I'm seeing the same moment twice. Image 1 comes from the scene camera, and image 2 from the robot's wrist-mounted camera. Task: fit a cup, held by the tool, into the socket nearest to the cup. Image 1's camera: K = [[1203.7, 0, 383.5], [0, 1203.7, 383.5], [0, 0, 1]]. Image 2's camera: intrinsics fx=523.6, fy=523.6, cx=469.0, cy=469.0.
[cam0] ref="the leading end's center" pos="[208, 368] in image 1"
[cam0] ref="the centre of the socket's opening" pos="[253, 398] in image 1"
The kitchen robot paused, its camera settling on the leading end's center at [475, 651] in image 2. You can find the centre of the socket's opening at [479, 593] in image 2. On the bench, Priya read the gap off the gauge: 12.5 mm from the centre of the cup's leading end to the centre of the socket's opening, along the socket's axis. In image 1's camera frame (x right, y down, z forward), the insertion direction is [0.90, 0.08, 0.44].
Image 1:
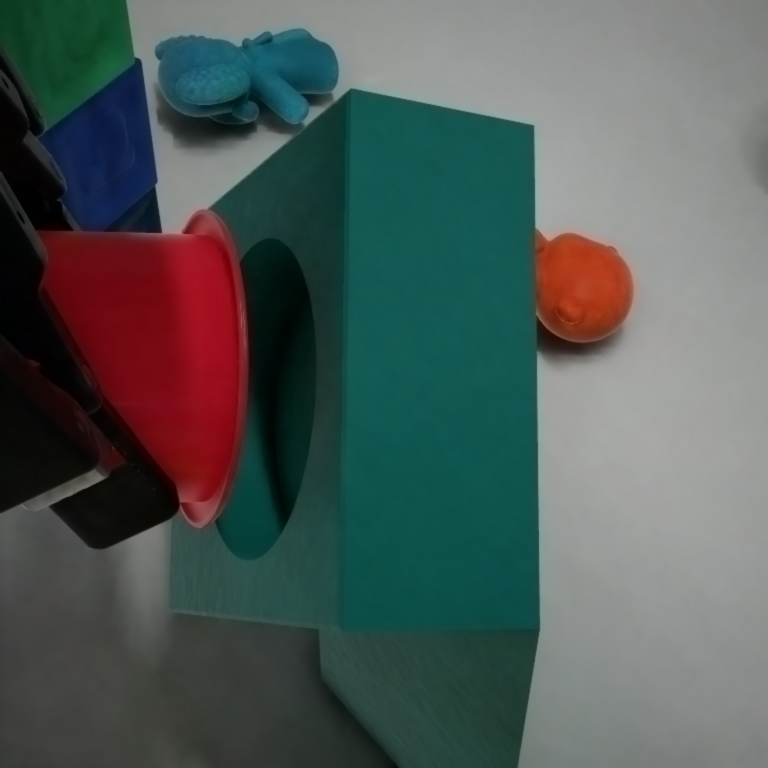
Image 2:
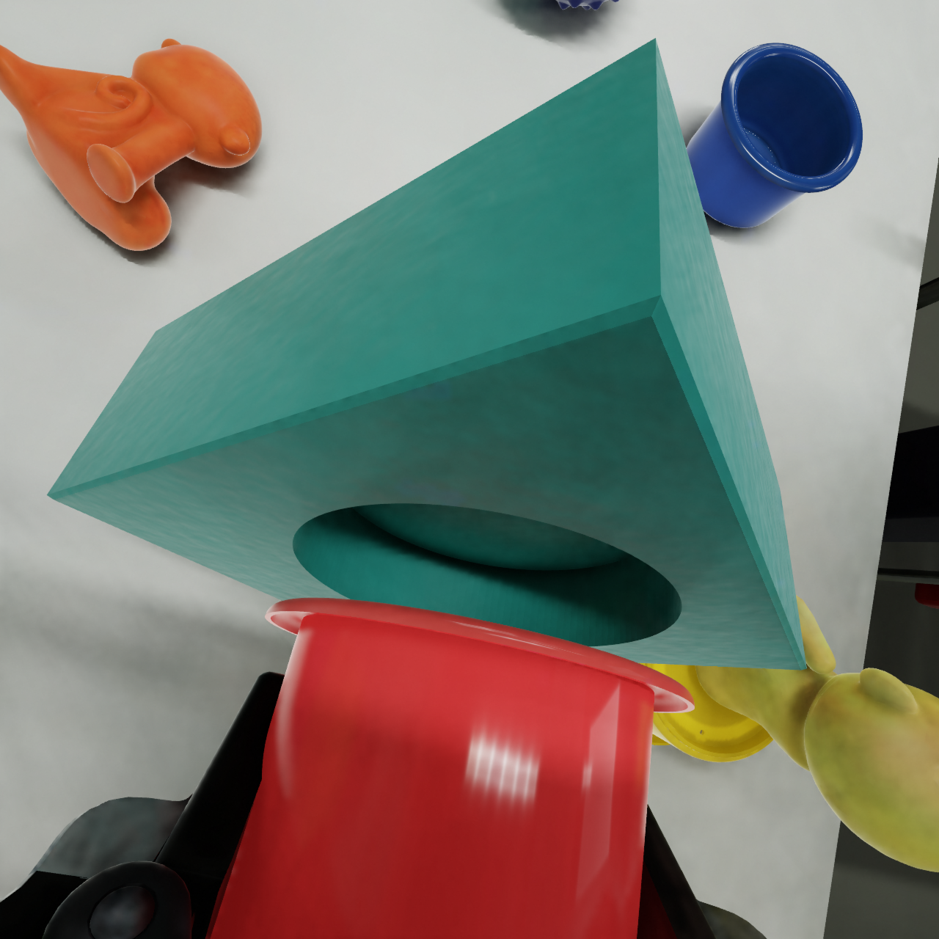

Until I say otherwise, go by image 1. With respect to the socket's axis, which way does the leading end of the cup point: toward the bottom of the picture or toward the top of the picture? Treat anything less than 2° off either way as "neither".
Up

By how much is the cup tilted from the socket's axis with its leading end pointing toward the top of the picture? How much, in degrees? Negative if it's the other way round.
+4

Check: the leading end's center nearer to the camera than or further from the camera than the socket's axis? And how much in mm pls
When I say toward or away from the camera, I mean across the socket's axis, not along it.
4 mm nearer

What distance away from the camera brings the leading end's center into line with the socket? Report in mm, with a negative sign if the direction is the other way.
+4

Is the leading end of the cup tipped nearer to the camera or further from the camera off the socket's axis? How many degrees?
3° nearer

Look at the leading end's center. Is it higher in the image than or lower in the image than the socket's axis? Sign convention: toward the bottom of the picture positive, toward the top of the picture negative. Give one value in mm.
-6
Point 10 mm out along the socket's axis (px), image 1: [211, 395]
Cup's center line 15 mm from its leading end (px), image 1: [141, 367]
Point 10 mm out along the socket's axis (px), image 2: [471, 645]
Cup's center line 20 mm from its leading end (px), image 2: [450, 782]
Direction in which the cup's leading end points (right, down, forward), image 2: [0.20, -0.88, 0.43]
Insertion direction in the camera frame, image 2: [0.17, -0.85, 0.51]
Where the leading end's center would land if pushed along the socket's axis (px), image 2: [486, 583]
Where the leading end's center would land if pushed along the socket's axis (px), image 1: [260, 373]

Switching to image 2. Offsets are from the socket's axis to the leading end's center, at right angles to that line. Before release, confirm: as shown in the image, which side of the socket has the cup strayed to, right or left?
Right
